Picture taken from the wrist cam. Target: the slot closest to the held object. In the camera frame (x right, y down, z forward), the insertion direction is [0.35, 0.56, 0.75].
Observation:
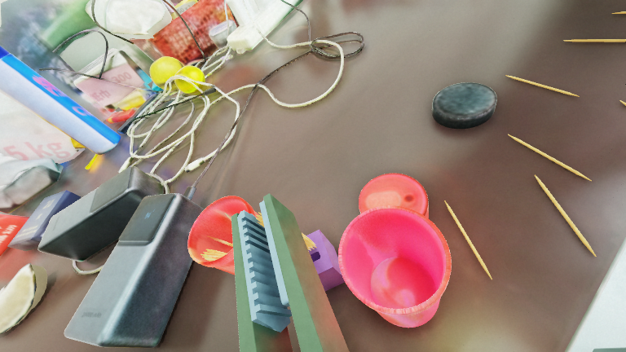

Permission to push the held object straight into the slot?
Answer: Not yet. Swing the held object's rear end 3° right and 2° up in the image, pivoting on its leading end. Move the held object 1 mm left and 5 mm down in the image. Then push it straight in.
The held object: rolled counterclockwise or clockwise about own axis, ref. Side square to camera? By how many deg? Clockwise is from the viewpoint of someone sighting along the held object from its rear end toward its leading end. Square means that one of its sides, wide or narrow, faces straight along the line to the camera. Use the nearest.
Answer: clockwise, 32°
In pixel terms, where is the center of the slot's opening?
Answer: (312,258)
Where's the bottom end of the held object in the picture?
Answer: (311,249)
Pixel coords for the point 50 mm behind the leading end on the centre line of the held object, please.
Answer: (271,222)
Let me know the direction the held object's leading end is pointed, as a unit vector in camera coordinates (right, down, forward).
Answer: [0.41, 0.52, 0.75]
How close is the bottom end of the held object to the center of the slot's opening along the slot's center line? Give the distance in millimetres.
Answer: 3 mm
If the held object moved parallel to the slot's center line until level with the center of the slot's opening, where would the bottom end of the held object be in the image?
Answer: (313,250)
